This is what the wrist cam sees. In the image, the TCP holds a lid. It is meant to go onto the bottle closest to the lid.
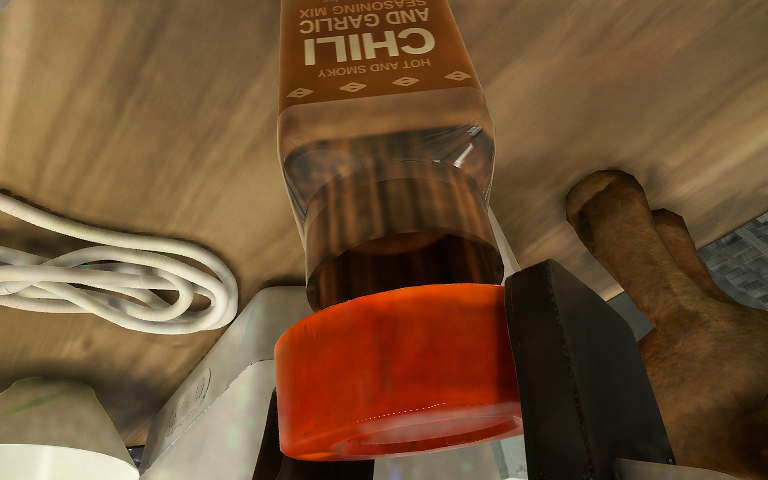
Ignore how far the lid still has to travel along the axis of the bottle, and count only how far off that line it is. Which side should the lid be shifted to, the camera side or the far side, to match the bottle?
The far side, 5.1 mm.

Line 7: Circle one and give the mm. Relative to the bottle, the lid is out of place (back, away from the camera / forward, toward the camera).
Forward, toward the camera, 5.1 mm

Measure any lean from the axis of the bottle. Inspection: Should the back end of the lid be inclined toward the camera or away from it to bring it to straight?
The back end should be inclined 8.7° toward the camera.
